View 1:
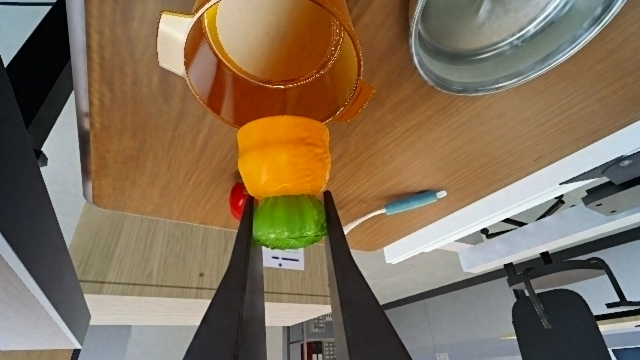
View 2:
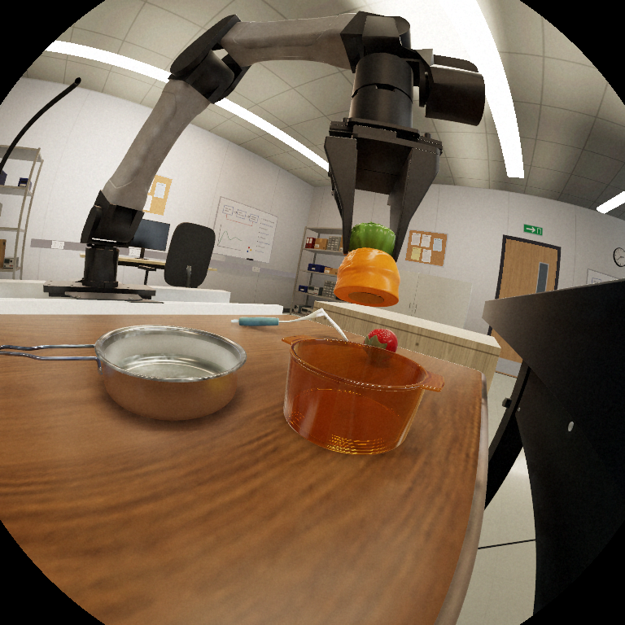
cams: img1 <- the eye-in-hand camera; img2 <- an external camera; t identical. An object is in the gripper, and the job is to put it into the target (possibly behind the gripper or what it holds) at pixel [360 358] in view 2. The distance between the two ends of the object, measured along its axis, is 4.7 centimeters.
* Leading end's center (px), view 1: (284, 134)
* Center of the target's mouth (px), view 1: (274, 79)
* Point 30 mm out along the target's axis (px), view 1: (273, 126)
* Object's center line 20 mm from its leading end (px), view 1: (286, 180)
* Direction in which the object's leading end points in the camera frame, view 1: [-0.07, -0.97, 0.25]
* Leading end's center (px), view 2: (365, 298)
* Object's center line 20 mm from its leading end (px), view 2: (370, 266)
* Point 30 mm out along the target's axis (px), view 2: (371, 307)
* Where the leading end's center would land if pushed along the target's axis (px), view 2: (353, 356)
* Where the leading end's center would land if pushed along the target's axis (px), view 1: (283, 79)
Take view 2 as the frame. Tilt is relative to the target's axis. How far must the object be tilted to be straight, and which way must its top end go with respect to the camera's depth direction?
18 degrees, top end toward the camera
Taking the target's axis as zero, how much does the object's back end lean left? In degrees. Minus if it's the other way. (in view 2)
3
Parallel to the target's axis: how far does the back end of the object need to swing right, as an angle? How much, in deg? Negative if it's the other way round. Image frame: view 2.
3
